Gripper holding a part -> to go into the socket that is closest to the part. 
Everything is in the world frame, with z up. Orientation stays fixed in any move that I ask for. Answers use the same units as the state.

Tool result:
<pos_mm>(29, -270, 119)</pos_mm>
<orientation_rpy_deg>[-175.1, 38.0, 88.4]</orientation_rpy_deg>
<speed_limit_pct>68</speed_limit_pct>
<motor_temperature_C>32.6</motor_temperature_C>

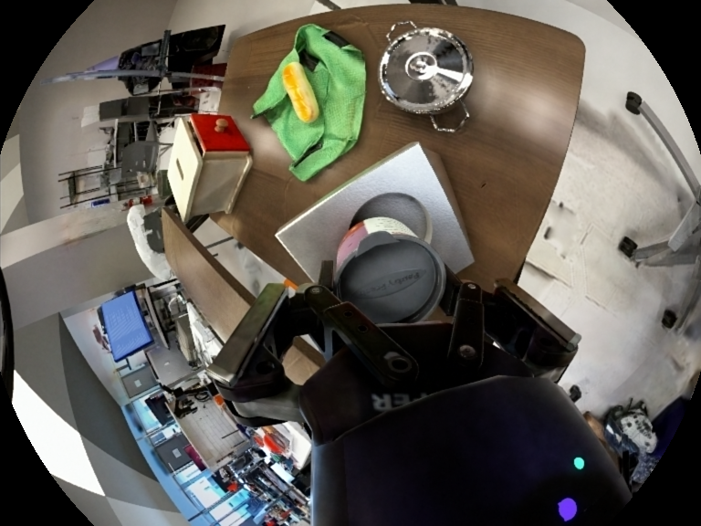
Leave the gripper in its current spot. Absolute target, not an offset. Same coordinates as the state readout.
(29, -270, 119)
